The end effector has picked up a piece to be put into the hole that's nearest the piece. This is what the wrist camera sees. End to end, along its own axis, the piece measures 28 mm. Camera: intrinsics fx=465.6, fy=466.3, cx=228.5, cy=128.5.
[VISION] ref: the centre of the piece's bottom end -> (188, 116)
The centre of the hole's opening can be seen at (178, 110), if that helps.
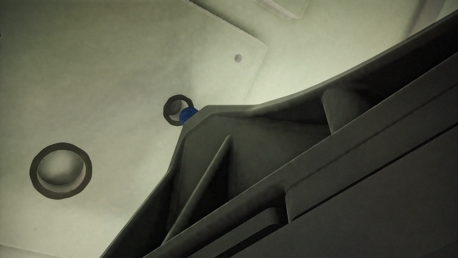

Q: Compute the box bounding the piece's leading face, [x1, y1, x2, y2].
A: [178, 106, 199, 127]
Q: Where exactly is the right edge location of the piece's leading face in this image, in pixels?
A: (199, 115)
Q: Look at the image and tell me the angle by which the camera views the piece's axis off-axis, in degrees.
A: 23.3
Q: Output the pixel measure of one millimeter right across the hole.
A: 2.4
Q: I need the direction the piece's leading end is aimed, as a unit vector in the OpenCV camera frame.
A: [-0.39, -0.27, 0.88]
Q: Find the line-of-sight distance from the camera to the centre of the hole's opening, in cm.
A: 18.5 cm
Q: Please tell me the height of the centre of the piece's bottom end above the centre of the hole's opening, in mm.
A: 5.2
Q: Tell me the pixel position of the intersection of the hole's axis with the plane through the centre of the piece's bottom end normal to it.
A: (183, 114)
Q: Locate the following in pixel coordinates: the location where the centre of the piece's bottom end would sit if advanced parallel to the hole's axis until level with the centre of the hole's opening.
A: (184, 113)
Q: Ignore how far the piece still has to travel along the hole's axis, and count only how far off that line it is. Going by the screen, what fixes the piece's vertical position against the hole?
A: Bring it higher
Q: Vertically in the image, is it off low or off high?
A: Low
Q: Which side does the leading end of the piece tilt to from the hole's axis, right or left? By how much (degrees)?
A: Can't tell exactly from this view: probably between 22.0° left and 7.0° right. I'd look again from closer, or from another side.
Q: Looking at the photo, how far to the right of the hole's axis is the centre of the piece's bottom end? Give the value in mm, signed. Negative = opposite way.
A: 2.3
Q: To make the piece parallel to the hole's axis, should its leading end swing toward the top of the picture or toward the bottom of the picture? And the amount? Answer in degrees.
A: Can't tell exactly from this view: somewhere between 24.0° up and 5.0° down. A closer look or another angle would help.
